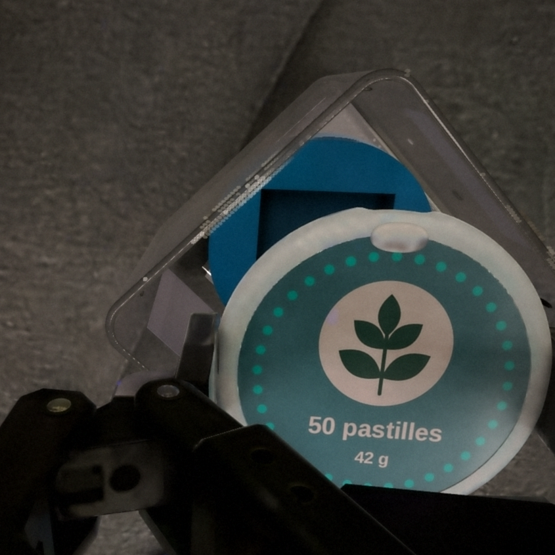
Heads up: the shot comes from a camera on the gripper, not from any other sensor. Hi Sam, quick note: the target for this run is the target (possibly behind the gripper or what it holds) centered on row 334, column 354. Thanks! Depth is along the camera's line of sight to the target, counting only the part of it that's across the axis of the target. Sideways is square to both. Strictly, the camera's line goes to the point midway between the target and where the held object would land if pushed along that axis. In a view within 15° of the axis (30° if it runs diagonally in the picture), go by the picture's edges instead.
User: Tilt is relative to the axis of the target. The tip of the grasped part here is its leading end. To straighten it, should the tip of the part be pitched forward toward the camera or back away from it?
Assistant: The tip should be pitched forward toward the camera.

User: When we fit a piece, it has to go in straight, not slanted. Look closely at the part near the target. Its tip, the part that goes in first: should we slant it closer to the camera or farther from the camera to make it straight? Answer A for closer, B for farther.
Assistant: A

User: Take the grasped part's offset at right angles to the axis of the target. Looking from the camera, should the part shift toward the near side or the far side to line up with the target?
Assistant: Far side

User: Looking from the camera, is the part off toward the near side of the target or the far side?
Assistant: Near side

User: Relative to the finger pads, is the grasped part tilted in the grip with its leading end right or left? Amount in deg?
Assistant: 0°
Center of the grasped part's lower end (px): (377, 369)
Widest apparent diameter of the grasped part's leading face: 335 px
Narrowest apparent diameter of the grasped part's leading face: 301 px
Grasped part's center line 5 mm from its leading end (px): (381, 377)
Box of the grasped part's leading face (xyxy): [214, 207, 547, 510]
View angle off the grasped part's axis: 24°
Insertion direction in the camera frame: [-0.01, -0.43, 0.90]

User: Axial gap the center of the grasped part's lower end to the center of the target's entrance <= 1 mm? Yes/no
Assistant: No
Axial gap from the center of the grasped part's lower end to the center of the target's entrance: 20.1 mm
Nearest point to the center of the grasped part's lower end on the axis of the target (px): (372, 374)
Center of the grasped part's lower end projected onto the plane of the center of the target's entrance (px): (359, 329)
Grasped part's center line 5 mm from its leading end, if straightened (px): (382, 380)
